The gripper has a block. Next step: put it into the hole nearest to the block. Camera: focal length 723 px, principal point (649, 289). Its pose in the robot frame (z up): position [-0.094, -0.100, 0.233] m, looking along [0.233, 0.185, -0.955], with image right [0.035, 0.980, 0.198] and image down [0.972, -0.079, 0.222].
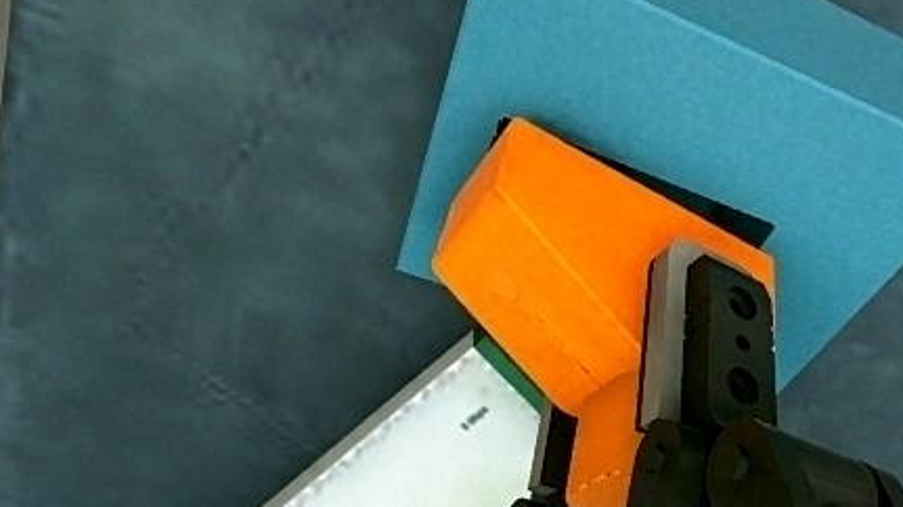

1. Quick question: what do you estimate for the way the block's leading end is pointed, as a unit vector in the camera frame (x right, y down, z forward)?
[0.10, -0.80, 0.59]
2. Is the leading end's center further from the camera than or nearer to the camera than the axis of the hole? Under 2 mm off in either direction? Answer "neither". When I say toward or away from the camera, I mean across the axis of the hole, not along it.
Nearer
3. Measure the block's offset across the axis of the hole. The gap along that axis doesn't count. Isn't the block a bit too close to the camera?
Yes
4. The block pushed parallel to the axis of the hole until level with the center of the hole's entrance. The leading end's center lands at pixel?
(620, 202)
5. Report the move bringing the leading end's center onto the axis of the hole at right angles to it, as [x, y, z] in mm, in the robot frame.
[5.8, -0.4, -3.8]
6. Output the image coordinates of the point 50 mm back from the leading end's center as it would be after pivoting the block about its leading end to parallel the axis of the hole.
(589, 424)
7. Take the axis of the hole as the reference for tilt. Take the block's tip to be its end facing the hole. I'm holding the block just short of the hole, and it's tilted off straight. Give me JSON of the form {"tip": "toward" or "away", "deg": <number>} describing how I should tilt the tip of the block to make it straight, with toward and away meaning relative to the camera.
{"tip": "away", "deg": 9.3}
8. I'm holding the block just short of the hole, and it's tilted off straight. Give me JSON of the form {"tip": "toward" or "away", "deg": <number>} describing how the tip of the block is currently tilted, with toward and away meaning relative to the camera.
{"tip": "toward", "deg": 9.3}
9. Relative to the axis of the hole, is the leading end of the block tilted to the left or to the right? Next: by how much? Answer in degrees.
Right, 1.2°
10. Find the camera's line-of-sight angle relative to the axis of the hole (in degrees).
40.1°
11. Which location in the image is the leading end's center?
(616, 230)
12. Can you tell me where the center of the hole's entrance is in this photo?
(617, 225)
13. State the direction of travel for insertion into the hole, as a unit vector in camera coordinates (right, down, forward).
[0.06, -0.70, 0.71]
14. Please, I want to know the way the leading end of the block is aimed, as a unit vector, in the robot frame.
[-0.64, 0.27, -0.72]
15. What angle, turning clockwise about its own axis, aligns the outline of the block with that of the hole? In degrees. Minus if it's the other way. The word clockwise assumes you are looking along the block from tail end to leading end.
-11.3
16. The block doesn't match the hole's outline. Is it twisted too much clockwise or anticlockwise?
clockwise
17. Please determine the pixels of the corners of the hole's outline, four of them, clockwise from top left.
(500, 115), (776, 225), (710, 313), (462, 225)
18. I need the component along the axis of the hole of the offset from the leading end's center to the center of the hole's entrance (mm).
10.1 mm
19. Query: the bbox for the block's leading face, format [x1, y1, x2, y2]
[451, 113, 776, 317]
